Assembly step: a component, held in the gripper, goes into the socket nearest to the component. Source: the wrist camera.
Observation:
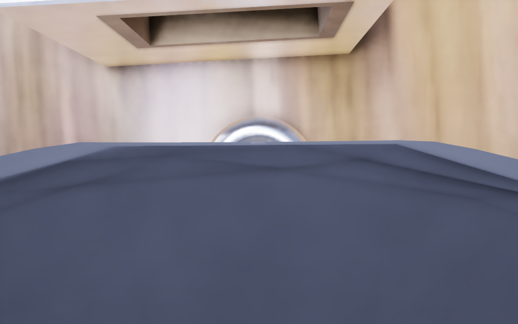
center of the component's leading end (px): (255, 116)
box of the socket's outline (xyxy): [119, 6, 332, 45]
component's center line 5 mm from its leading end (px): (256, 133)
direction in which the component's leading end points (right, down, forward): [-0.05, -1.00, -0.01]
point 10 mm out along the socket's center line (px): (232, 71)
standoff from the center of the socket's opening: 18.9 mm
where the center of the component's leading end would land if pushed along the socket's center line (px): (252, 50)

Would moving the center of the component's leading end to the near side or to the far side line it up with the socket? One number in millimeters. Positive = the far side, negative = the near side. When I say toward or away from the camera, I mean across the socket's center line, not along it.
-26.1

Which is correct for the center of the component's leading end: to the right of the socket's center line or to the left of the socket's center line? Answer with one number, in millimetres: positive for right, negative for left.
5.3

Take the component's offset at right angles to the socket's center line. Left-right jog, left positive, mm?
5.3 mm
